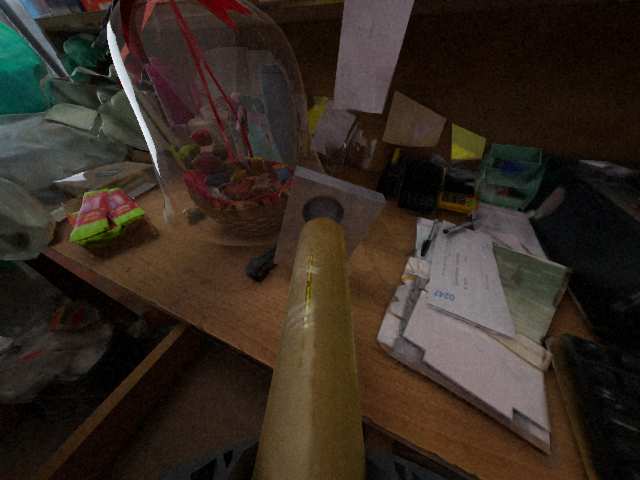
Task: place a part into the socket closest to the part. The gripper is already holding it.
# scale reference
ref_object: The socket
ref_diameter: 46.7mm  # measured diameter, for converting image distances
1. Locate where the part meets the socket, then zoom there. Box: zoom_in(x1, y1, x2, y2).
zoom_in(120, 50, 460, 390)
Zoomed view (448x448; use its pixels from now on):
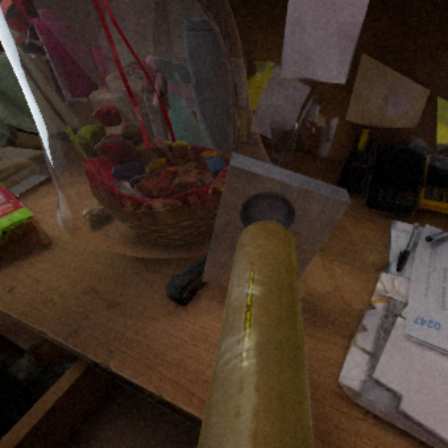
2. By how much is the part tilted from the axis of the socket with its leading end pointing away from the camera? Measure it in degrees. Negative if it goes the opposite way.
4
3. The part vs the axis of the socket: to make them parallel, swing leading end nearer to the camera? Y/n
yes
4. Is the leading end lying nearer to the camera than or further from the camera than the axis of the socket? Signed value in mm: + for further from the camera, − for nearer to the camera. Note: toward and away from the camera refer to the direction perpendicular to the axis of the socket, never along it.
-0.8
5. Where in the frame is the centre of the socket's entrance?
(267, 216)
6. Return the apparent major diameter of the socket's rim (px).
55 px
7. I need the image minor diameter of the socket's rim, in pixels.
45 px
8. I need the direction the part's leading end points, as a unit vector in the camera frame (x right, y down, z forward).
[0.04, -0.65, 0.76]
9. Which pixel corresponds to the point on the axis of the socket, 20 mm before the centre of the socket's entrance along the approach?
(266, 231)
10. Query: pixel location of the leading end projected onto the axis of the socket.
(266, 244)
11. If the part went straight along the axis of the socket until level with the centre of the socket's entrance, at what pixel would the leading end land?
(267, 215)
